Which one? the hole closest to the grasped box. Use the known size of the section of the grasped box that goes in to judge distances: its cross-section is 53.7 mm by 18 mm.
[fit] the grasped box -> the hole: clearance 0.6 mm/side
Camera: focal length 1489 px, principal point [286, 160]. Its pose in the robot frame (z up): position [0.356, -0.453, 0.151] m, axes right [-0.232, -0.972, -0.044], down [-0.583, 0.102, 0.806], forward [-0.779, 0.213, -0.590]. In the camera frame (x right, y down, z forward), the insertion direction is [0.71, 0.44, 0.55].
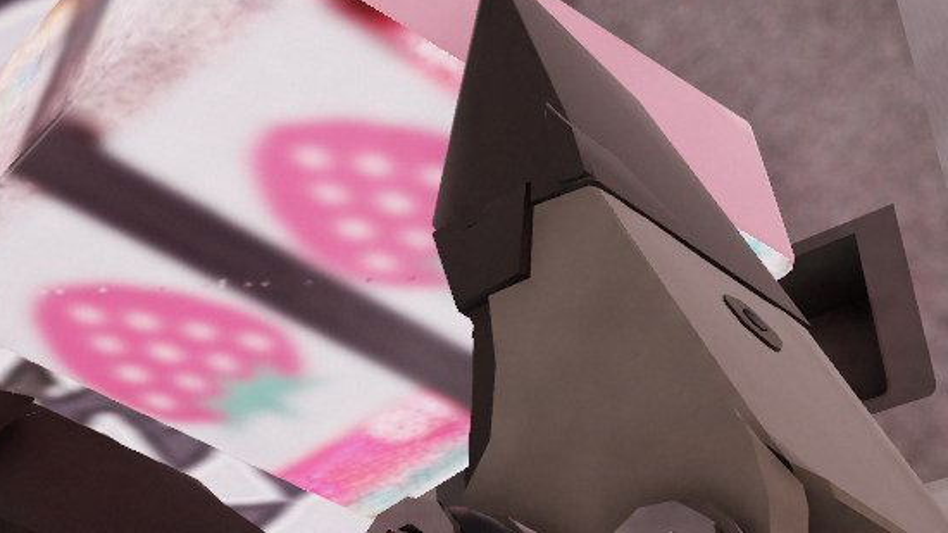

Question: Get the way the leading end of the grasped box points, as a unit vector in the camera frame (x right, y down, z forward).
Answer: [0.75, 0.49, 0.45]

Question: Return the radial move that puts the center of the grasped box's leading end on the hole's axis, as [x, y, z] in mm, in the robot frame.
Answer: [-3.6, 5.7, -7.0]

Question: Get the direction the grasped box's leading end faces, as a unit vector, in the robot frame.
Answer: [-0.81, -0.58, 0.09]

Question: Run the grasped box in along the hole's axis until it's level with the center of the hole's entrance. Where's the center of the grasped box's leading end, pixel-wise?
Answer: [707, 429]

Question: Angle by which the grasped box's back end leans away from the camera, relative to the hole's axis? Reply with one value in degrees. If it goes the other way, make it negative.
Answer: 6

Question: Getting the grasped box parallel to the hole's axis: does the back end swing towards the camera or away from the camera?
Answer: towards

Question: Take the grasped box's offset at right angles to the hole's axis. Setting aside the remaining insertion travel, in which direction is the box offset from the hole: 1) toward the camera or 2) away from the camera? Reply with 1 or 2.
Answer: 1

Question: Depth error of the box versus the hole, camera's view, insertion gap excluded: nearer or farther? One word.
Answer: nearer

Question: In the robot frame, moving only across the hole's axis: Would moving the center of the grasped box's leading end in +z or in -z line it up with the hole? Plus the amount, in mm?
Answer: -z, 7.0 mm

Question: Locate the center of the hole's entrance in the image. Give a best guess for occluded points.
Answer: [648, 390]

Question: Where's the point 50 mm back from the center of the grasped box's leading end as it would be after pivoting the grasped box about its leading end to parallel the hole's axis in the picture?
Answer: [178, 107]

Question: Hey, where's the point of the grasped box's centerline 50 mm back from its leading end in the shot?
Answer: [162, 81]

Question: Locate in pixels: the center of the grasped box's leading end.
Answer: [556, 337]

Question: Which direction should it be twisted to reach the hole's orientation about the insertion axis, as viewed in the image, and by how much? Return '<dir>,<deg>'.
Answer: clockwise,9

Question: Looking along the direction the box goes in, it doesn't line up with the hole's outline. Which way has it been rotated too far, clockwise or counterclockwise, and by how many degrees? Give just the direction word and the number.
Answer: counterclockwise 9

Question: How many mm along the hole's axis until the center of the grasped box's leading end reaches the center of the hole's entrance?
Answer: 26.8 mm

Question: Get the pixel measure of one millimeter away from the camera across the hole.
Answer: 6.9
